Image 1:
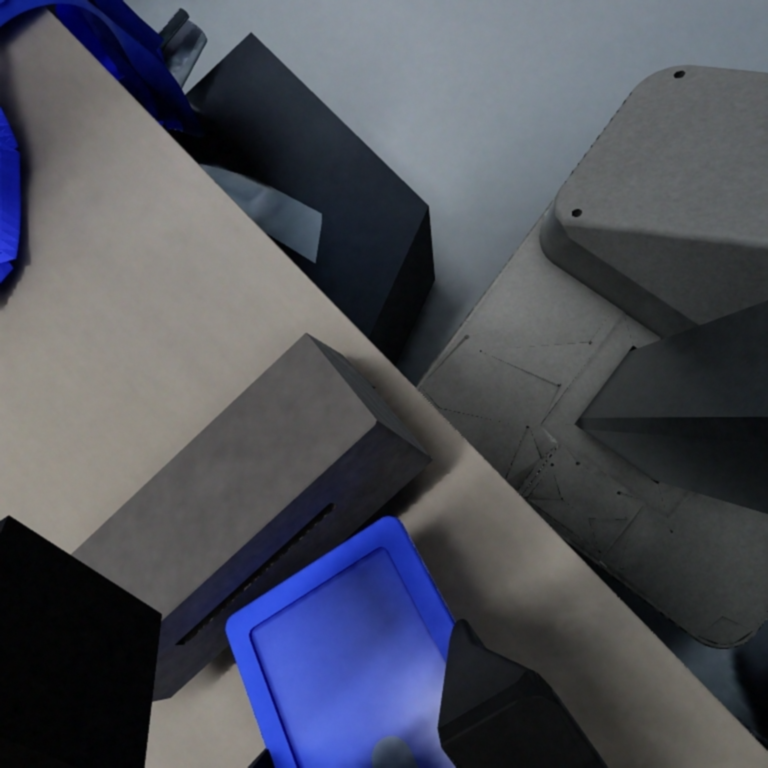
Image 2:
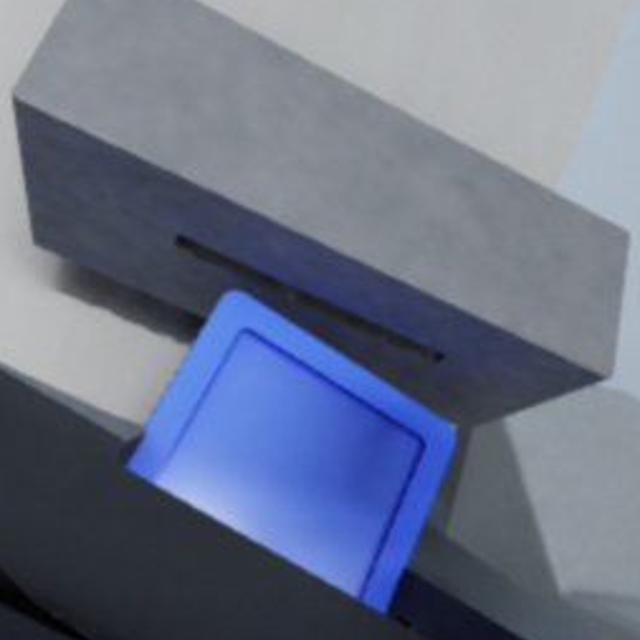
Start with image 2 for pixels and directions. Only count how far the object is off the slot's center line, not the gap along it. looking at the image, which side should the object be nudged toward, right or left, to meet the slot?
left
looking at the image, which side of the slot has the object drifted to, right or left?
right
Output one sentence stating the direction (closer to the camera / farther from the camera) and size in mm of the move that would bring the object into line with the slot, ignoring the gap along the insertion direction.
Move it 9.8 mm closer to the camera.
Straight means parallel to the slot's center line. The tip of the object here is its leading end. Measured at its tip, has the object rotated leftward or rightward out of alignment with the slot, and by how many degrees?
Rightward, 9°
